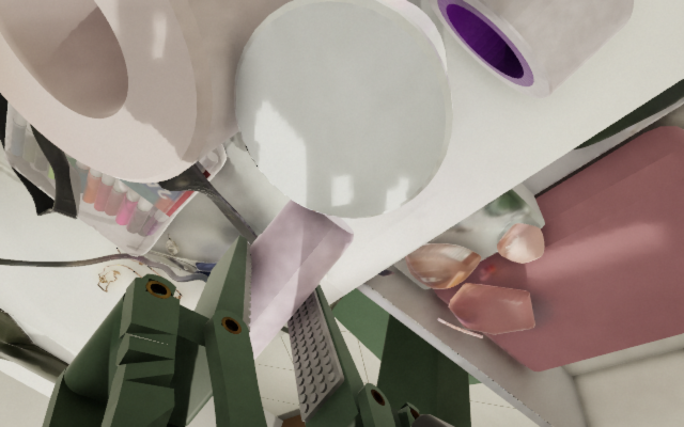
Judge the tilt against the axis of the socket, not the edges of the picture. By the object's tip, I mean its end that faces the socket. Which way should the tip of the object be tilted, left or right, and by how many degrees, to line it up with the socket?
Right, 3 degrees

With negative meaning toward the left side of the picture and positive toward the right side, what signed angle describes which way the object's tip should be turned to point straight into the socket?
+3°

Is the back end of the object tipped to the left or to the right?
right

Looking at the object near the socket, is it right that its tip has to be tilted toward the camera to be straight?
Yes

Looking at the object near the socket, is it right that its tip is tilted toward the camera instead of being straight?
No

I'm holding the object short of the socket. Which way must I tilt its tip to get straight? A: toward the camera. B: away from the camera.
A
